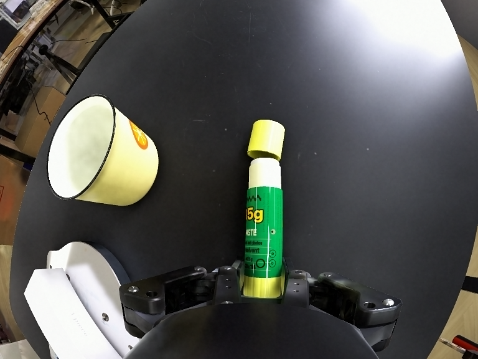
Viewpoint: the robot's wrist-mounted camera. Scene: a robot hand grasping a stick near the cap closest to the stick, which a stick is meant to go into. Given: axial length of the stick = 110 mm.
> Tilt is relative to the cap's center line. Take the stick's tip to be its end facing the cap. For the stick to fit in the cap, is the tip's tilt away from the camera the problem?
Yes
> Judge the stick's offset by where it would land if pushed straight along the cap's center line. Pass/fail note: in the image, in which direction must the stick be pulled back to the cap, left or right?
Left
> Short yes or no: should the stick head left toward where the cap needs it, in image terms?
Yes
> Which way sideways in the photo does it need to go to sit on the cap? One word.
left
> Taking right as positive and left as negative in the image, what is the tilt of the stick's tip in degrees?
-10°
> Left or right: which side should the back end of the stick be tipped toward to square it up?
Left
